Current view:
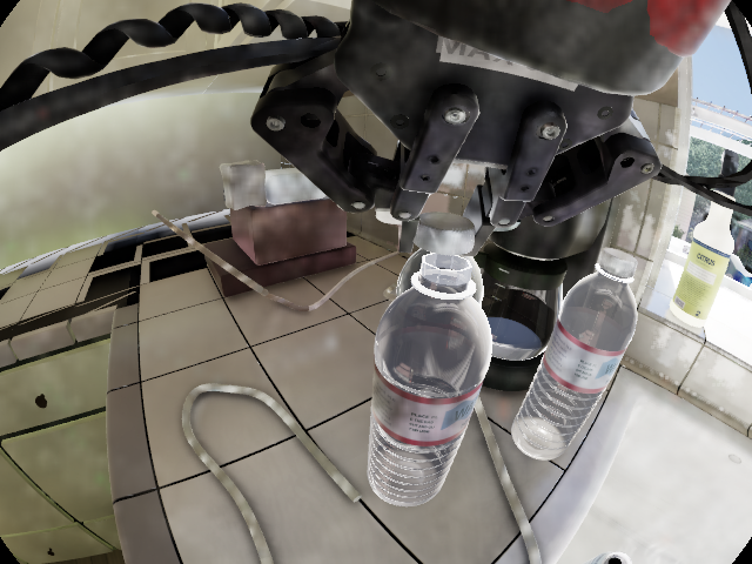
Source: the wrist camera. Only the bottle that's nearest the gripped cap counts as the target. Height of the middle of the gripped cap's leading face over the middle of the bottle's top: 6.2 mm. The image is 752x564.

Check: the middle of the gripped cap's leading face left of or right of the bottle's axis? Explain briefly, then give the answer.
Leading end at (442, 242), bottle at (446, 261)
Gap along the axis ≈ 6.2 mm
Pushed straight on, it lands at (441, 254)
Its miss has a component of 6.5 px left
Scale that way ≈ 2.07 px/mm
Offset = 6.5 / 2.07 = 3.1 mm
So: Left
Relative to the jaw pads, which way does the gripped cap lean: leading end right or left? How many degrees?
0°
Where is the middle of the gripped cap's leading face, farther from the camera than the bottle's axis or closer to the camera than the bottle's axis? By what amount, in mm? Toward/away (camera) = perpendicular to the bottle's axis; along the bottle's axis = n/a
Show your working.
Leading end at (442, 242), bottle at (446, 261)
Gap along the axis ≈ 6.2 mm
Pushed straight on, it lands at (441, 254)
Its miss has a component of 5.9 px farther from the camera
Scale that way ≈ 0.72 px/mm
Offset = 5.9 / 0.72 = 8.2 mm
So: Farther, 8.2 mm
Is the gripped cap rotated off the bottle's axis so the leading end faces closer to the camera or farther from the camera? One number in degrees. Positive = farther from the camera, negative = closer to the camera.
+4
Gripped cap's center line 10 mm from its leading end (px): (445, 223)
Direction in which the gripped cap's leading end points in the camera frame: [-0.03, 0.86, 0.50]
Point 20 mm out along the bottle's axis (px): (452, 219)
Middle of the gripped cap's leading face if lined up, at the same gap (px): (448, 248)
